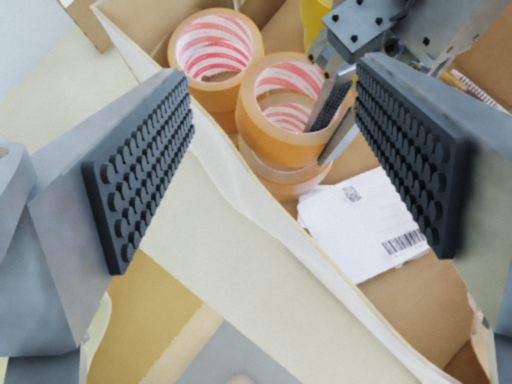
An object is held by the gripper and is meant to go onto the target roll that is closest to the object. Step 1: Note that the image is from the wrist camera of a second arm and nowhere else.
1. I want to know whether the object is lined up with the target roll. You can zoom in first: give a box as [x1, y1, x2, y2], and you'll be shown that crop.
[190, 40, 360, 210]
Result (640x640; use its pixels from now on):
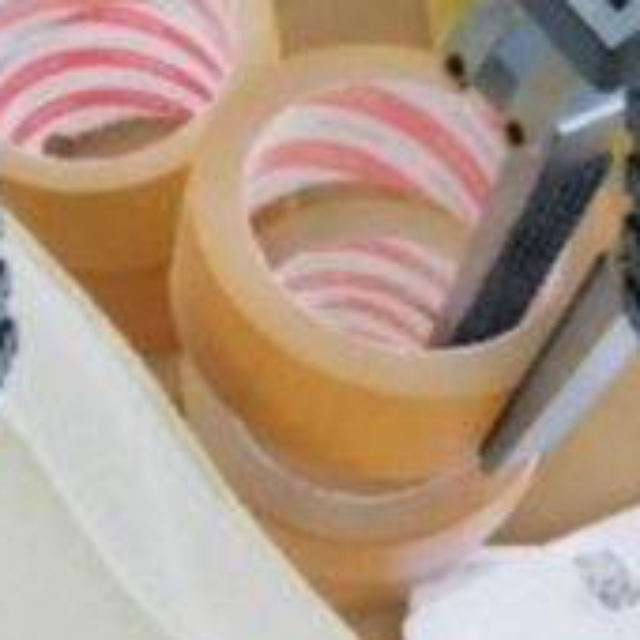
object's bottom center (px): (371, 302)
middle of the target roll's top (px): (365, 365)
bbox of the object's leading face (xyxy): [170, 142, 567, 479]
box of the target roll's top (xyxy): [178, 196, 555, 543]
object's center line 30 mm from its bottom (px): (401, 226)
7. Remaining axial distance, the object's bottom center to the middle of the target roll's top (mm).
Hard to tell at this size: about 30 to 75 mm. A closer look would settle it.
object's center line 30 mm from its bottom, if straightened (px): (372, 244)
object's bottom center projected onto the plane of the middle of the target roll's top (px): (371, 365)
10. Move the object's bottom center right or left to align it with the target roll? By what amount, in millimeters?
left, 1.5 mm
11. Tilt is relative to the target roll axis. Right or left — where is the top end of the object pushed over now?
It is pushed over to the right.
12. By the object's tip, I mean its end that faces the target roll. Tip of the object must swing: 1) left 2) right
2
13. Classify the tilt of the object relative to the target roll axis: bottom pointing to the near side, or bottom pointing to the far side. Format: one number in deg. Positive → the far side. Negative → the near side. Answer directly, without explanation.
-10
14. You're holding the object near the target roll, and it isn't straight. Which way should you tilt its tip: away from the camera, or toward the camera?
away
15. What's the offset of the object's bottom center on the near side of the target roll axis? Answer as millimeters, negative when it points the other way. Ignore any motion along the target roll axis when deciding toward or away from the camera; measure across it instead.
-0.1
